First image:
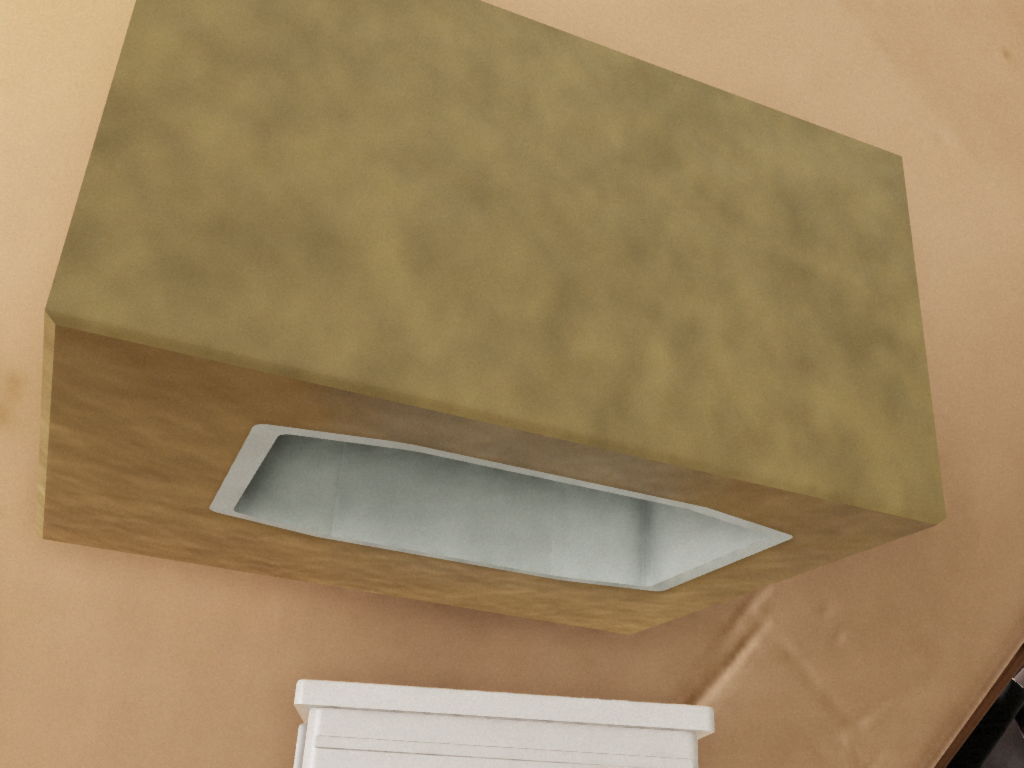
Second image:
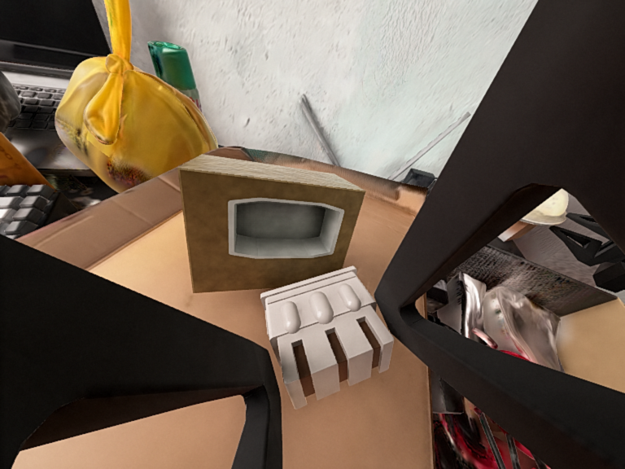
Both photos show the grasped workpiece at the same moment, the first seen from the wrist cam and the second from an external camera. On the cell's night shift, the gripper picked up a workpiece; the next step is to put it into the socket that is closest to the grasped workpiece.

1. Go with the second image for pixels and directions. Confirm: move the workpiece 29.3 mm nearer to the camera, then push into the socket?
No. Roll the workpiece 17 degrees clockwise, as seen from its back end. Then make that move, and push it straight in.
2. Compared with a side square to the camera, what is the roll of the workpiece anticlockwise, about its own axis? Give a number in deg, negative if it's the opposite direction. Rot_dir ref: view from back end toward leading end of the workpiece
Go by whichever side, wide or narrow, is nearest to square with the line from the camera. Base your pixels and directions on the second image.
-9
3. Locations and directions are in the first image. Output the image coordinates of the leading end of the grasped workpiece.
[499, 706]
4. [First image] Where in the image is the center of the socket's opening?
[496, 523]
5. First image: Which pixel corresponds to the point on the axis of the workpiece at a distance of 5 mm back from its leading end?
[497, 754]
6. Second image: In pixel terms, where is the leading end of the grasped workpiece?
[312, 295]
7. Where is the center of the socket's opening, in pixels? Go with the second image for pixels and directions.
[288, 231]
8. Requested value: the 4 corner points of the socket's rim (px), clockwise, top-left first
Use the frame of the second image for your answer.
[234, 198], [341, 207], [328, 255], [234, 256]
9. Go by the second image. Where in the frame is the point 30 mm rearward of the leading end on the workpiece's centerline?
[338, 361]
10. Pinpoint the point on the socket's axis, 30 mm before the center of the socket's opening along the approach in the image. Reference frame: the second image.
[306, 276]
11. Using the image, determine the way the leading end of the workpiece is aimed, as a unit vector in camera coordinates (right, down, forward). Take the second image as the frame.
[-0.29, -0.47, 0.83]
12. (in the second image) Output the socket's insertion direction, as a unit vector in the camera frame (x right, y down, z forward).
[-0.28, -0.47, 0.84]
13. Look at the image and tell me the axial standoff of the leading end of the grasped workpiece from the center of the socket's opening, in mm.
11.6 mm
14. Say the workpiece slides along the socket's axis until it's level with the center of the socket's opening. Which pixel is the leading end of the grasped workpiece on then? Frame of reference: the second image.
[305, 278]
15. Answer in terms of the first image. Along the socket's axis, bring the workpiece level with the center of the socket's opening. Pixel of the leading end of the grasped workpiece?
[506, 602]
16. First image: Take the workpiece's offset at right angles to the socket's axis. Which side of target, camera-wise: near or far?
Far.
